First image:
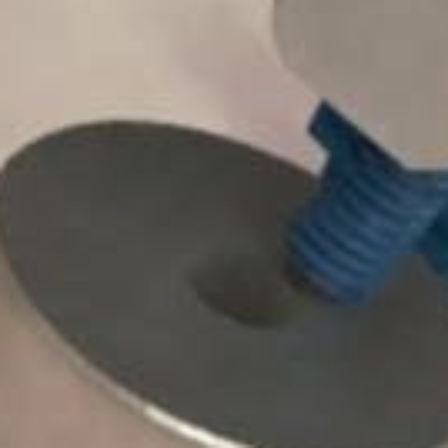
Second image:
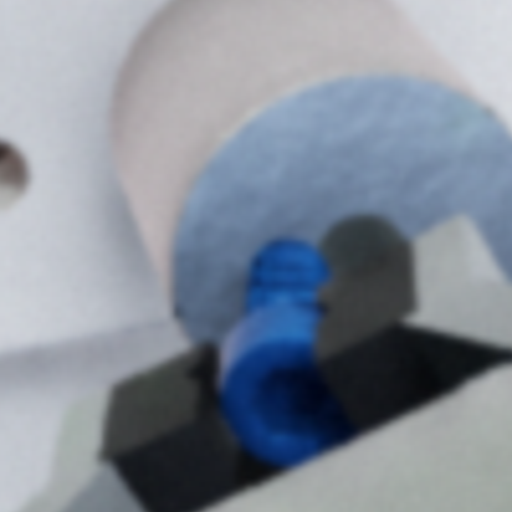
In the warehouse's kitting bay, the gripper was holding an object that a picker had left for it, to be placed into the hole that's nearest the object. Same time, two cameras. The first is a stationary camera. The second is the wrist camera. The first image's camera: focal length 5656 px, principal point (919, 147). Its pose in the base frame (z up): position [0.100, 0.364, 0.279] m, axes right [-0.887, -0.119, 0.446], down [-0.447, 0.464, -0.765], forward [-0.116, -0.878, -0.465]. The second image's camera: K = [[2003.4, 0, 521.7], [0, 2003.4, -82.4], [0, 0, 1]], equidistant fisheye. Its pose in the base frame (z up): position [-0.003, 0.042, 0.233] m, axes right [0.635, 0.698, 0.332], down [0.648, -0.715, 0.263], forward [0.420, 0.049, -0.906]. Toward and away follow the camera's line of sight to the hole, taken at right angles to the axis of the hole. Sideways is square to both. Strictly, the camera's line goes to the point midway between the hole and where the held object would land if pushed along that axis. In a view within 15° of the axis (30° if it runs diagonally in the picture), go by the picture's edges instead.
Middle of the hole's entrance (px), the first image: (242, 288)
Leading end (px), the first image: (324, 265)
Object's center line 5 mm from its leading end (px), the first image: (364, 216)
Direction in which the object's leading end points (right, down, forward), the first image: [-0.61, 0.72, 0.32]
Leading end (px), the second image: (289, 275)
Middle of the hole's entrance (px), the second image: (361, 255)
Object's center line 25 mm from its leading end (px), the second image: (293, 390)
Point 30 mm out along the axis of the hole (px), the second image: (453, 398)
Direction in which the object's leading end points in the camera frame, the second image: [-0.12, -0.23, 0.97]
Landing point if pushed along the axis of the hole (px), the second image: (287, 270)
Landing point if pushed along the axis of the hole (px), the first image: (318, 277)
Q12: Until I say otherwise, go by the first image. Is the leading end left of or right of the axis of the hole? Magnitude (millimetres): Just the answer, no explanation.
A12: Right, 4.5 mm
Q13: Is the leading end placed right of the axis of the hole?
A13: Yes
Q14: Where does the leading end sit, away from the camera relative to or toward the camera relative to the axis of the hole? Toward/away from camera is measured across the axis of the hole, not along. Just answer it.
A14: Away
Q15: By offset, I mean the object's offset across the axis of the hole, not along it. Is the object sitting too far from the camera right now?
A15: Yes
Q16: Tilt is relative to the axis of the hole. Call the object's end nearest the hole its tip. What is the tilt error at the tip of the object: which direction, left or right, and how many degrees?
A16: Left, 10°
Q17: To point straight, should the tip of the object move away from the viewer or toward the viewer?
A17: away
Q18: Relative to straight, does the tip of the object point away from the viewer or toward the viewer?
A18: toward
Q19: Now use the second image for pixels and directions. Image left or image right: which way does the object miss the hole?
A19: Image left
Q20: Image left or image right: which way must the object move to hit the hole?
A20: Image right
